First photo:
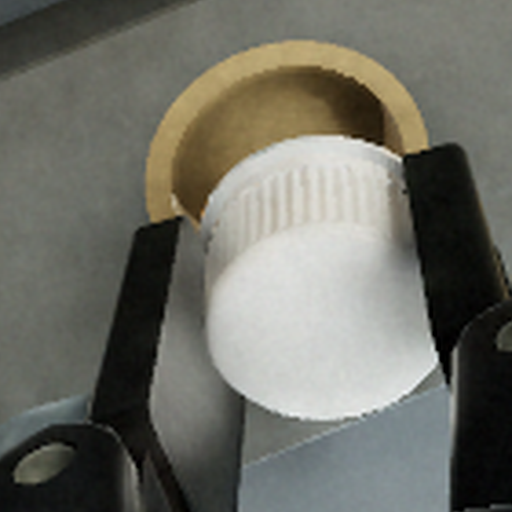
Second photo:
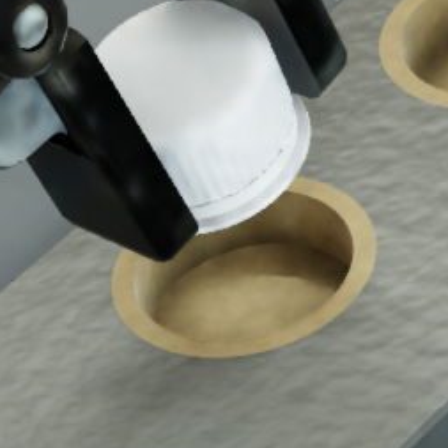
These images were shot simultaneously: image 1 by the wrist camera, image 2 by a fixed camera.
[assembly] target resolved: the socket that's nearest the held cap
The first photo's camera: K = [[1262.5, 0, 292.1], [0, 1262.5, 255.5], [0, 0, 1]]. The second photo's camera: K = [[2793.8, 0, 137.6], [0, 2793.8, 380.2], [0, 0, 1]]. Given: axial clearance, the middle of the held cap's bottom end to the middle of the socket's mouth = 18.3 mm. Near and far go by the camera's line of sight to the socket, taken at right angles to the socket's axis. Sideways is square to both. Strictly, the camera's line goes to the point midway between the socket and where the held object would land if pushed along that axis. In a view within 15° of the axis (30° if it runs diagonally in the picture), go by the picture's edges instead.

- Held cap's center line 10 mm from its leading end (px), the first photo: (324,293)
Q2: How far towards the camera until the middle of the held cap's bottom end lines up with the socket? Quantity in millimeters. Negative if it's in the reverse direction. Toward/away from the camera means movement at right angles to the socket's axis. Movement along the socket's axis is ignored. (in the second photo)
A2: 1.4
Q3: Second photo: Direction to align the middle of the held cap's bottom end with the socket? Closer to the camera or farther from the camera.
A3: Closer
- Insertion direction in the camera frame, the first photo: [-0.19, -0.50, 0.85]
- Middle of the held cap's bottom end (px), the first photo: (320,239)
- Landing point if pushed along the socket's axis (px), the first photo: (289,167)
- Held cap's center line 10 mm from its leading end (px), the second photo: (186,103)
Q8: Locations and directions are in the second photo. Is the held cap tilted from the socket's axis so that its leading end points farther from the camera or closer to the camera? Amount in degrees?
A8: 8° farther
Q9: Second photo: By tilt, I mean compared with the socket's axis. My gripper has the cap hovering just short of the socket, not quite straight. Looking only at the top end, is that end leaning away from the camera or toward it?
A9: Toward the camera.
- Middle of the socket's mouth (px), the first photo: (289,178)
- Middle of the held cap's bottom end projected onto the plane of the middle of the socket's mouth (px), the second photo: (237,257)
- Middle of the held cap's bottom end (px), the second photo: (209,153)
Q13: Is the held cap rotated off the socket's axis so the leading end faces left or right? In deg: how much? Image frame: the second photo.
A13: 7° right
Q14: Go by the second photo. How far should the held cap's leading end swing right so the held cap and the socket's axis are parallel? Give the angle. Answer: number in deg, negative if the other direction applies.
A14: -7
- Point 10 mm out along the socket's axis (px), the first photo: (306,216)
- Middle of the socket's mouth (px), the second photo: (242,263)
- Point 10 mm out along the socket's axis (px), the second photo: (228,206)
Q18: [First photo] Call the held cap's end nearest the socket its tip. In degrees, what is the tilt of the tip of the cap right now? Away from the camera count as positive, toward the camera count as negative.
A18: -2°
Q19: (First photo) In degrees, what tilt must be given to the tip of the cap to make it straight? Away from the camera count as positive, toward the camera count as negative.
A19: +2°
